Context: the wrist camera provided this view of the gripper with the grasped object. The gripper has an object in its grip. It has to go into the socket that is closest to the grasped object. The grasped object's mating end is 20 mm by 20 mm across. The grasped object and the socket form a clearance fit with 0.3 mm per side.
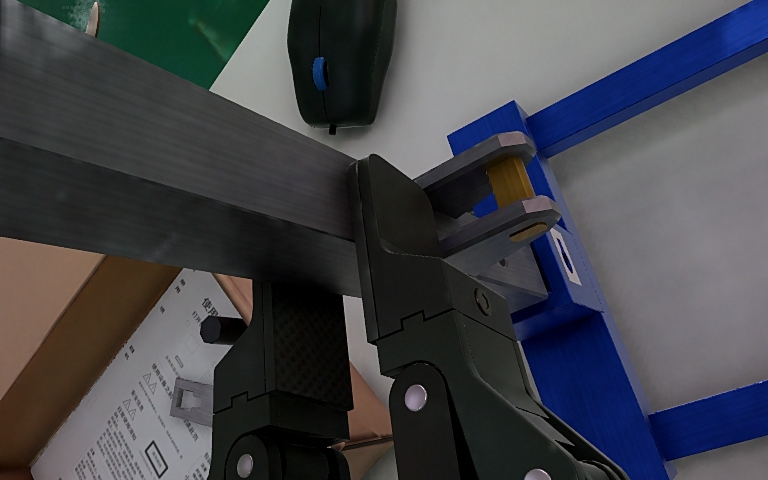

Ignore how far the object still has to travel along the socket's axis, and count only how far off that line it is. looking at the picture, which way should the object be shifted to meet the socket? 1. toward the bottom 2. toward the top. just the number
2
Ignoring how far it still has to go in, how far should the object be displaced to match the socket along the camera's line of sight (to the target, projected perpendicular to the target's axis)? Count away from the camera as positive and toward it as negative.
+3.2 mm
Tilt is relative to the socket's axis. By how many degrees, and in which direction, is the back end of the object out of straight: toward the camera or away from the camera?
4°, away from the camera
